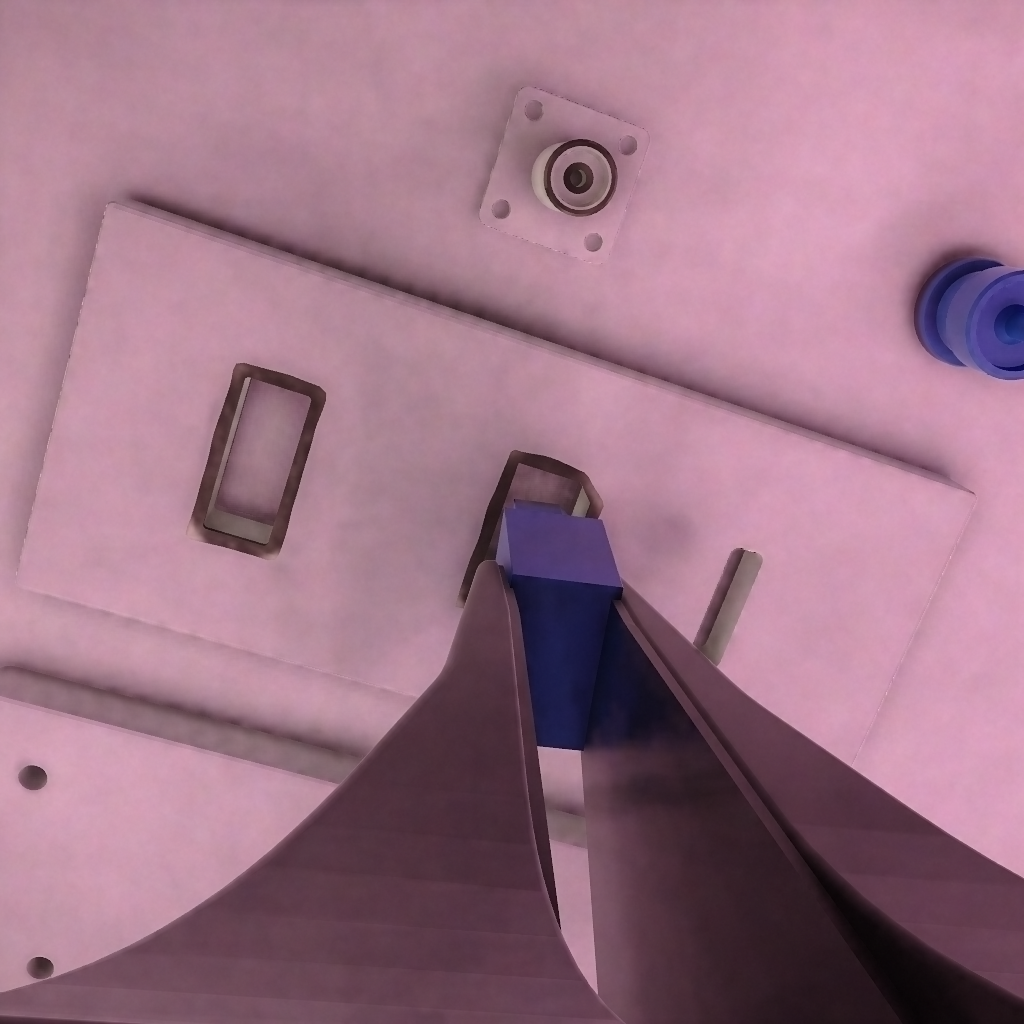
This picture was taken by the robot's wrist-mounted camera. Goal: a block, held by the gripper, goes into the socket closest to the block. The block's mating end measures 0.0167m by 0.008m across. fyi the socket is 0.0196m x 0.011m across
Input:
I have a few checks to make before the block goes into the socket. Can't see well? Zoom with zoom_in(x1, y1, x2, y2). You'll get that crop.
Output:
zoom_in(300, 390, 680, 770)
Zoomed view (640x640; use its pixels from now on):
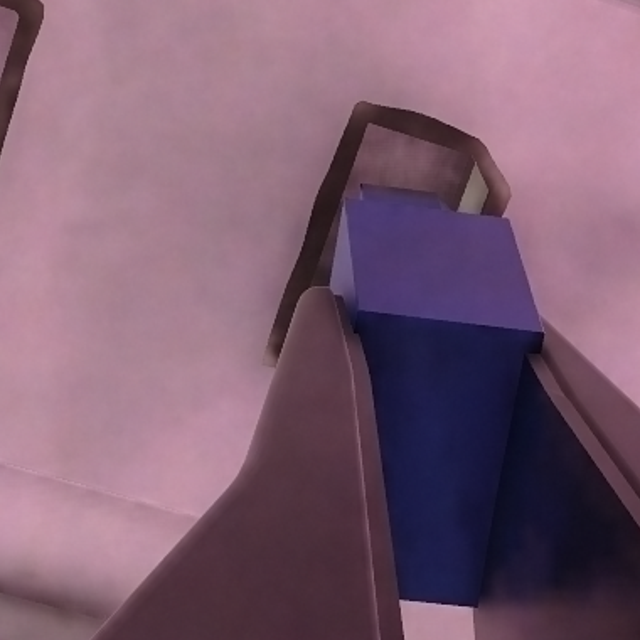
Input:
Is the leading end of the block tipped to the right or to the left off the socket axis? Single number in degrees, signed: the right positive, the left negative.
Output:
3
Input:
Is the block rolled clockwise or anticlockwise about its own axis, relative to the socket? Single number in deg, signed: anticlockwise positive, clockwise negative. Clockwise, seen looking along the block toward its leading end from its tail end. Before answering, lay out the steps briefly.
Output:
Across its leading end, its midline runs from [343, 282] to [444, 294]
Matched to the socket, that would run from [345, 273] to [442, 302]
So it's rolled about 11° anticlockwise
=> 11
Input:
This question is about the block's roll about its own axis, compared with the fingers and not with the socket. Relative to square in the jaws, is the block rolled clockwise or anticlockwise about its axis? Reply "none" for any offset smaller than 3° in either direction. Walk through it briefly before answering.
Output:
Across its leading end, its midline runs from [343, 282] to [444, 294]
Square in the fingers, that would run from [343, 282] to [444, 293]
So it's rolled about 1° clockwise
=> none
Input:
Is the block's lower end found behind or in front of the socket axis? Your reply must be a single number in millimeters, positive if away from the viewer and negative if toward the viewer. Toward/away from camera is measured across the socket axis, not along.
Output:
1.8
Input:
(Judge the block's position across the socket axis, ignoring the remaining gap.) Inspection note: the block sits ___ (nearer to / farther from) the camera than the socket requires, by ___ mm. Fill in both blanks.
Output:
Farther from, 1.8 mm
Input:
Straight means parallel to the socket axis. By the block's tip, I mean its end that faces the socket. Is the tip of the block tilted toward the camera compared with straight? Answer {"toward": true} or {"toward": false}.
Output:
{"toward": true}
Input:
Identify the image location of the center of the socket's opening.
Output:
[392, 259]
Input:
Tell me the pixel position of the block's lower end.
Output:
[394, 288]
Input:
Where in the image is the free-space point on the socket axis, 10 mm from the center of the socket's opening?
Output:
[406, 302]
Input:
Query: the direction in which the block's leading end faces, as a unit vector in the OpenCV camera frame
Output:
[-0.05, -0.40, 0.92]
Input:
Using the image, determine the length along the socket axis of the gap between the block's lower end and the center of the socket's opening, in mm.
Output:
1.6 mm
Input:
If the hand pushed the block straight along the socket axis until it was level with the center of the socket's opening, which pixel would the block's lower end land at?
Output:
[392, 281]
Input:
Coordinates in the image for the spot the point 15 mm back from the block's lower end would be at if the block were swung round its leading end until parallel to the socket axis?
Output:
[415, 359]
